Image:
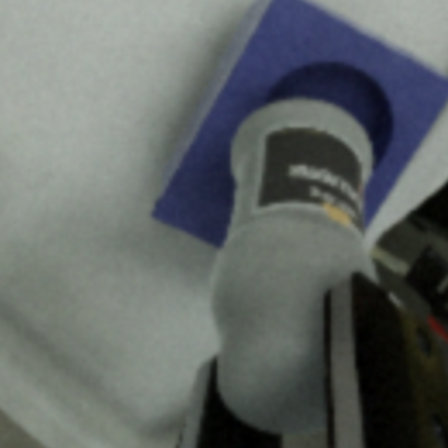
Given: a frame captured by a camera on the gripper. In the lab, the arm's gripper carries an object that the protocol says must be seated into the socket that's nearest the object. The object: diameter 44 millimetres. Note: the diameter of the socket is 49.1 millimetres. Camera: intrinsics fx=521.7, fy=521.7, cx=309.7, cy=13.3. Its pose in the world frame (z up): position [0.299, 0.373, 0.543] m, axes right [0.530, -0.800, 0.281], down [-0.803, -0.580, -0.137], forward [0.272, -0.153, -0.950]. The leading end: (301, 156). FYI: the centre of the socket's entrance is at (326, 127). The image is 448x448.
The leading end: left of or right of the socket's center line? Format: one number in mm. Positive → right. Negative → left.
-10

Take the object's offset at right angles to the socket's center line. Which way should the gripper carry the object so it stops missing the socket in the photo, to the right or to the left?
It should carry it to the right.

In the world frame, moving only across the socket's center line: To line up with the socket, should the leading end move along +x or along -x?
+x

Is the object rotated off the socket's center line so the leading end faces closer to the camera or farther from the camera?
Closer

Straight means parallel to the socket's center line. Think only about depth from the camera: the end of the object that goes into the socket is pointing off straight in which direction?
Toward the camera

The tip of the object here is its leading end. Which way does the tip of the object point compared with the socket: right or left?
Right

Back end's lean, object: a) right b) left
b

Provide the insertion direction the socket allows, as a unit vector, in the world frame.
[0.38, 0.00, -0.92]

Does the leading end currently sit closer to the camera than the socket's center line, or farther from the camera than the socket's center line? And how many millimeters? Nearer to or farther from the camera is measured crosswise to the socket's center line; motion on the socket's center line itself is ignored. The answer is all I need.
2 mm closer

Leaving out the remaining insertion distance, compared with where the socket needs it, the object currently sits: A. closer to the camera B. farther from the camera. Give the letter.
A

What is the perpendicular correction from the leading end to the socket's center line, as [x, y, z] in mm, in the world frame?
[4.8, -8.3, 2.0]

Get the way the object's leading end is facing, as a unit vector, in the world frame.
[0.59, 0.08, -0.81]
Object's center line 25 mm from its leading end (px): (298, 216)
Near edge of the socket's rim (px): (316, 62)
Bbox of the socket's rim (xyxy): [257, 61, 393, 190]
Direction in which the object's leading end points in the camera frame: [0.02, -0.41, 0.91]
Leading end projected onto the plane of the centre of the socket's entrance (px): (299, 125)
